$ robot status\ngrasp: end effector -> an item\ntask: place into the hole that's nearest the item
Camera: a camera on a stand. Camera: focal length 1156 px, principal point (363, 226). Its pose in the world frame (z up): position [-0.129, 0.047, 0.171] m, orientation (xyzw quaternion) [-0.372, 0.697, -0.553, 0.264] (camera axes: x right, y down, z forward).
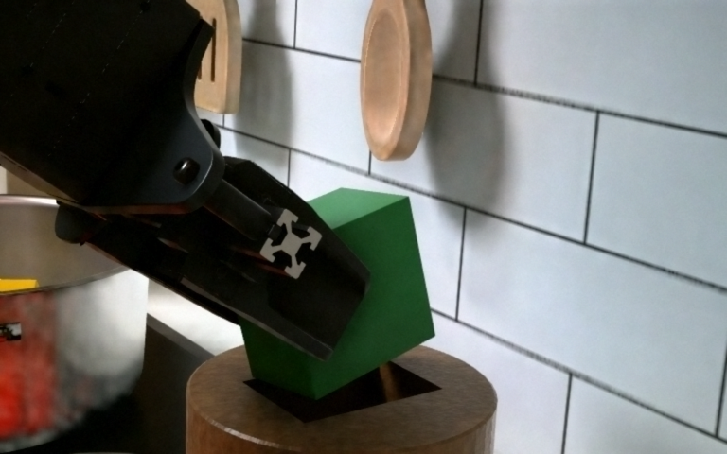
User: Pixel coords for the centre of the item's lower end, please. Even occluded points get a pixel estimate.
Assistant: (344, 356)
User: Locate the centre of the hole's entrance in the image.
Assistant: (342, 385)
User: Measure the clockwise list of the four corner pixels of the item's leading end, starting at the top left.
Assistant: (251, 377), (368, 318), (436, 336), (316, 400)
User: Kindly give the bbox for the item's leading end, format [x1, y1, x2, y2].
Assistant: [251, 318, 436, 400]
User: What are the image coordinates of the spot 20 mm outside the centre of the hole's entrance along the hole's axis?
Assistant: (345, 308)
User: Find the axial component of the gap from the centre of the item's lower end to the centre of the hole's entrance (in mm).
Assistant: 7.4
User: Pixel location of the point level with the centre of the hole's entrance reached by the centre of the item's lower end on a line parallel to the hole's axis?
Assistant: (343, 384)
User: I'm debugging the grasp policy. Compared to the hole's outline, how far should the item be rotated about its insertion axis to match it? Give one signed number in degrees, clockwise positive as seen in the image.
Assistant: 4°
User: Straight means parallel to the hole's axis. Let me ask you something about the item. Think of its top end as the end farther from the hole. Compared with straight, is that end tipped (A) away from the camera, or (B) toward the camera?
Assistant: B
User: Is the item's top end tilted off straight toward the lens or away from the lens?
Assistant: Toward the lens, 3 degrees.
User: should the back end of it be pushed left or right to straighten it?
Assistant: right
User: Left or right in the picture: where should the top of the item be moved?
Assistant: Right
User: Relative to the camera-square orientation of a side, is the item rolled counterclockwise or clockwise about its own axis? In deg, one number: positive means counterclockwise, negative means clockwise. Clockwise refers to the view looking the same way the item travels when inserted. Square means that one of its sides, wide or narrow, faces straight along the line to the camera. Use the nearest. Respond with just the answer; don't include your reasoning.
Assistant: 35
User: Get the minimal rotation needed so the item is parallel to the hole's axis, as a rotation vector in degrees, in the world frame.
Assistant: [12, -6, 0]
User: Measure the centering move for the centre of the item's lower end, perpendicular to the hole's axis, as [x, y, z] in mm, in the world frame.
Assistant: [-0.2, 0.3, 0.0]
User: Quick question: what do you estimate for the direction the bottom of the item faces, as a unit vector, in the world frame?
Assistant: [-0.10, -0.22, -0.97]
